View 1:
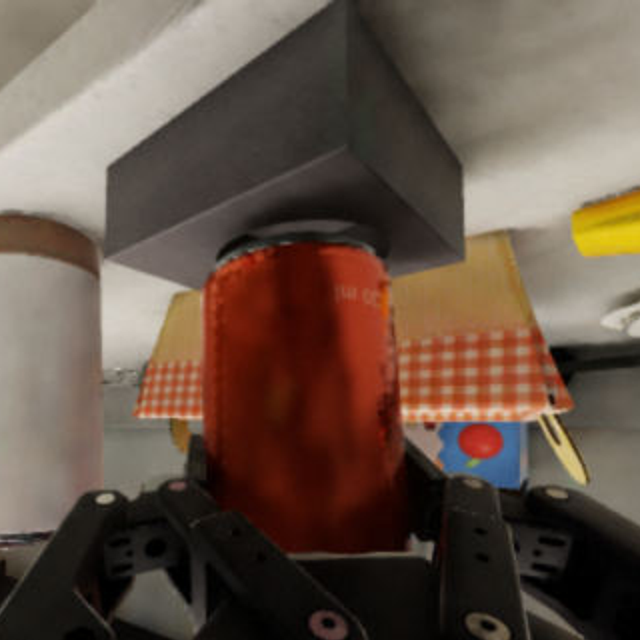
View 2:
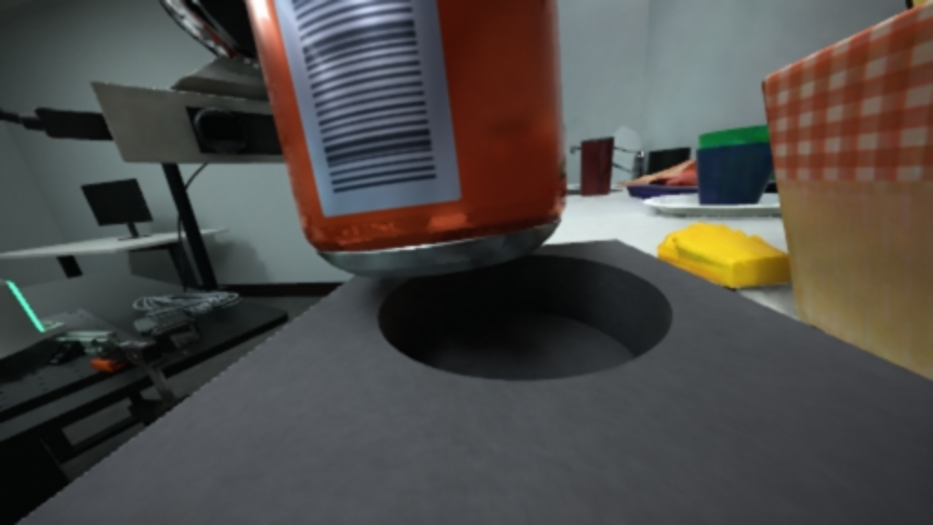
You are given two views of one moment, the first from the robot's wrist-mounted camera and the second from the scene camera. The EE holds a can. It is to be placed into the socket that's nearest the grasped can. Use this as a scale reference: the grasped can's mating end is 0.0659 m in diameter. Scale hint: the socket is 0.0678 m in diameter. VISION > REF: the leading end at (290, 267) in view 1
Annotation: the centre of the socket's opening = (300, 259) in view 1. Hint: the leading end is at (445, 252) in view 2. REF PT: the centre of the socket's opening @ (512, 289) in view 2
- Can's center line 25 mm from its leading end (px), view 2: (432, 158)
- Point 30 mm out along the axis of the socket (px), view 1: (300, 332)
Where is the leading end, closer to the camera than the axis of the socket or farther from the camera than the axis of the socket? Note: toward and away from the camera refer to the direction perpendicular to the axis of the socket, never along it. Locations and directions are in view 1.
Closer
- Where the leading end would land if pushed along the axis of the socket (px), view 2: (449, 284)
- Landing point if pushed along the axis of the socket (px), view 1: (290, 241)
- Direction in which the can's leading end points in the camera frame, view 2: [0.12, 0.97, 0.21]
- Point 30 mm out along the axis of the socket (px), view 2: (506, 168)
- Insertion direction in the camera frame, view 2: [0.09, 0.96, 0.28]
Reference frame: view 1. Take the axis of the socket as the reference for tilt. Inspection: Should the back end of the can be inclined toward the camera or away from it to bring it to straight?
The back end should be inclined 4.0° away from the camera.
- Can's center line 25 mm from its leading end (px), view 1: (293, 333)
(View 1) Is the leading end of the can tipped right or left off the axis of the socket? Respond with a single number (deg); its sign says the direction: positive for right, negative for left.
-2.5
